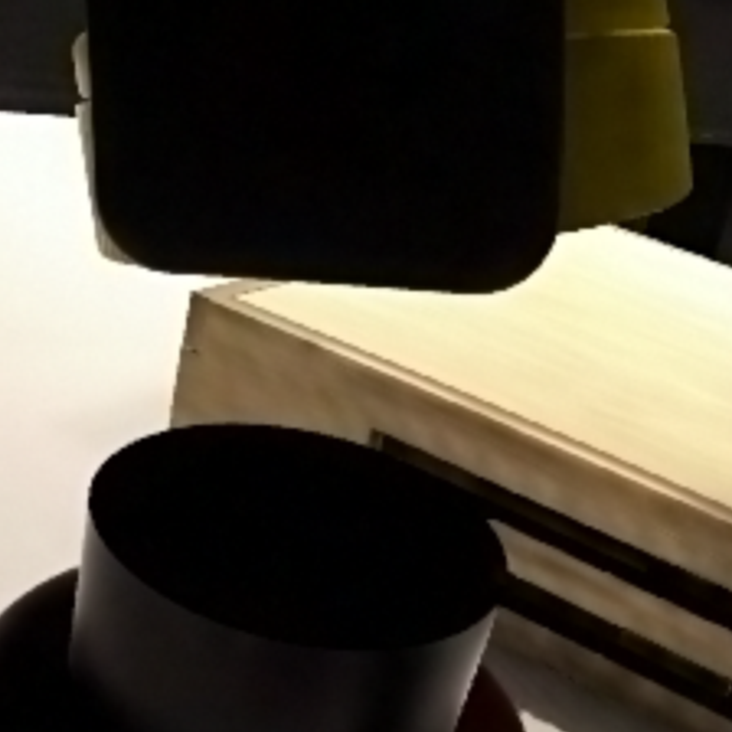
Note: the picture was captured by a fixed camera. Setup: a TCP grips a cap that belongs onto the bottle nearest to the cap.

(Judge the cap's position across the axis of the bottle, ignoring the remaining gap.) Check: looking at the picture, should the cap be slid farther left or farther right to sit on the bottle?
Farther left
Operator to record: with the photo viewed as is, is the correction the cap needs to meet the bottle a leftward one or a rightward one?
Leftward
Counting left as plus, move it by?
1.6 mm
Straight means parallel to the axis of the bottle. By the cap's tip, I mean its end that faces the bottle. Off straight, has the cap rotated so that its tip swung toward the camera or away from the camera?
Toward the camera
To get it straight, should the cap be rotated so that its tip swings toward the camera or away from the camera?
Away from the camera
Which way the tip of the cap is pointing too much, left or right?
It points too much to the right.
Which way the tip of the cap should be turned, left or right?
It should be turned to the left.
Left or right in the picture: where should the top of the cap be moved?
Right
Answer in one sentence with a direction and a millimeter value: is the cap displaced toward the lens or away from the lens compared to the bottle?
It is displaced 1.0 mm away from the lens.
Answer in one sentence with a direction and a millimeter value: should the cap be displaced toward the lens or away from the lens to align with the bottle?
It should be displaced 1.0 mm toward the lens.
